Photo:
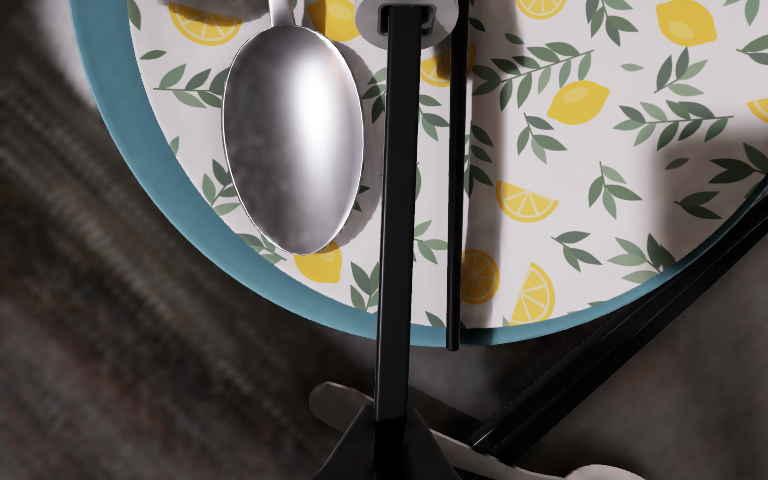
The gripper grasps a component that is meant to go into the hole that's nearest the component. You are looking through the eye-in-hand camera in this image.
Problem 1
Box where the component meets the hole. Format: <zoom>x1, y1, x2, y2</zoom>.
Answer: <zoom>350, 0, 500, 150</zoom>
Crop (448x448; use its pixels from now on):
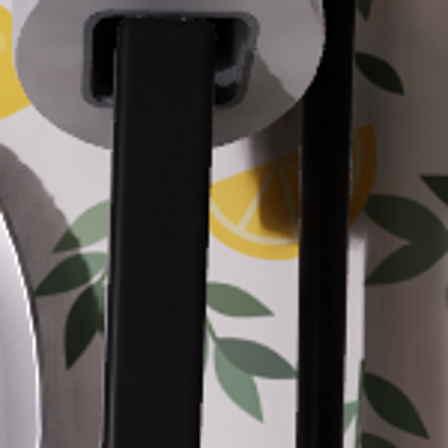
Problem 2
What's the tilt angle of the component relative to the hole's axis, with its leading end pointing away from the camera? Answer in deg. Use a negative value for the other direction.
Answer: -12
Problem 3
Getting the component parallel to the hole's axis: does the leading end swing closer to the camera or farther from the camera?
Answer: farther
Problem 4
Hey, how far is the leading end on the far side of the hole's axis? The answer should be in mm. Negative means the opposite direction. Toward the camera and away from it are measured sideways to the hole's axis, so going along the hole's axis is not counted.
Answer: -4
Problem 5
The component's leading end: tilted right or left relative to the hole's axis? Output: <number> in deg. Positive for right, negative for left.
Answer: +4
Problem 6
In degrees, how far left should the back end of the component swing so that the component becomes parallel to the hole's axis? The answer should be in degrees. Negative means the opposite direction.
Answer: -4
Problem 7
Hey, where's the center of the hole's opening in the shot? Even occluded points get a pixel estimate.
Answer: [167, 62]
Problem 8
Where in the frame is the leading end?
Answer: [165, 31]
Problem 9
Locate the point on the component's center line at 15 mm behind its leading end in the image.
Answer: [157, 241]
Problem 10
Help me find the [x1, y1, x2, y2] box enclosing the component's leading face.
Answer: [114, 9, 218, 52]
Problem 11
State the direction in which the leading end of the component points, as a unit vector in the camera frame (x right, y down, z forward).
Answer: [0.04, -1.00, 0.00]
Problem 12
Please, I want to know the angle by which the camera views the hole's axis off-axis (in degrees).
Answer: 52
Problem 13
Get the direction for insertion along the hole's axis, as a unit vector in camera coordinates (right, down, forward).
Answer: [-0.02, -0.98, 0.21]
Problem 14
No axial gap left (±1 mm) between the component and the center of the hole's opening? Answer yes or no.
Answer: yes
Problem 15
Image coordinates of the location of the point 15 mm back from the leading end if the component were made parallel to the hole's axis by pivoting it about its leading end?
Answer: [170, 220]
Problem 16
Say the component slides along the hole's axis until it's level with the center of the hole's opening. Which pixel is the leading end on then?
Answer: [165, 22]
